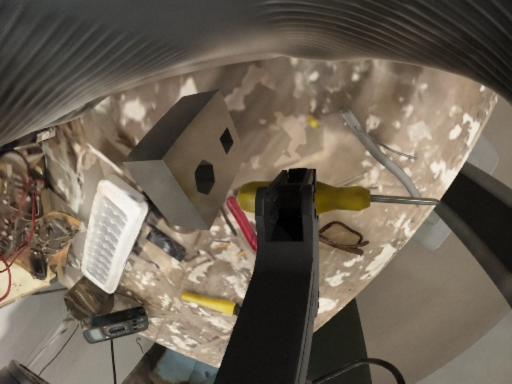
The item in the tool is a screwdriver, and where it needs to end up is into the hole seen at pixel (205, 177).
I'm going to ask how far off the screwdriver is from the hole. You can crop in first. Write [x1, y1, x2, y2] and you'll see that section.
[100, 30, 350, 280]
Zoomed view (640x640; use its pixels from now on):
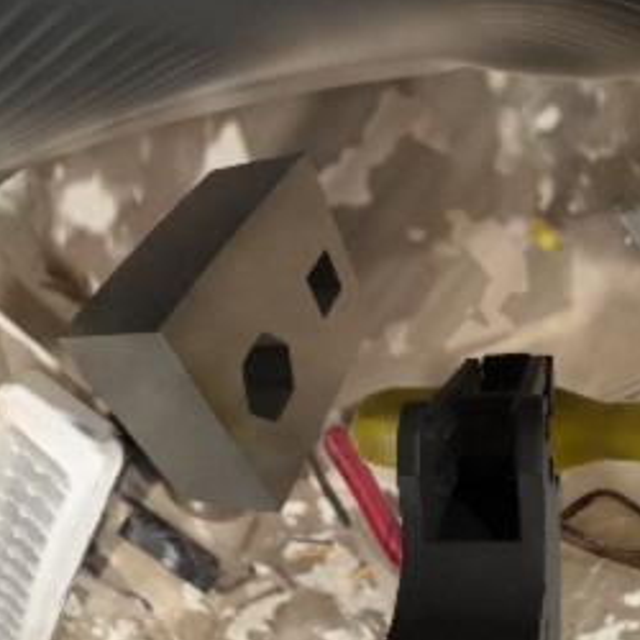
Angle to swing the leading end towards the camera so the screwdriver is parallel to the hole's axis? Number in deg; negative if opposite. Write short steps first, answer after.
If it were straight, the screwdriver would be seen about 63° from end-on
It's seen about 66° from end-on
Its tail end leans 66 - 63 = 3° away from the camera, so its leading end points towards the camera
Answer: -3
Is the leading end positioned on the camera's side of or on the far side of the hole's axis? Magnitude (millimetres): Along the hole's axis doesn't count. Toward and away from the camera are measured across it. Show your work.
Leading end at (359, 430), hole at (269, 377)
Gap along the axis ≈ 20.9 mm
Pushed straight in, it lands at (301, 427)
Its miss has a component of 33.9 px away from the camera
Scale that way ≈ 1.77 px/mm
Offset = 33.9 / 1.77 = 19.2 mm
Answer: Far side, 19.2 mm
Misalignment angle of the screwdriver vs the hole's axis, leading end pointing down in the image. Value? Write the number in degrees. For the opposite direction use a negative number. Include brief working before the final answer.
Leading end at (359, 430)
50 mm back along its center line: (521, 432)
If it were straight, that would be at (519, 439)
The difference has a component of 7.6 px up in the image
At about 3.55 px/mm, that's 7.6 / 3.55 = 2.1 mm
Its tail end leans asin(2.1 / 50) = 2° that way, so its leading end points down in the image
Answer: 2
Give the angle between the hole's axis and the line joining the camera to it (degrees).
55°
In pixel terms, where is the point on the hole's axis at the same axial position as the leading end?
(330, 378)
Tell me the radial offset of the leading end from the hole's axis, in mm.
24.3 mm
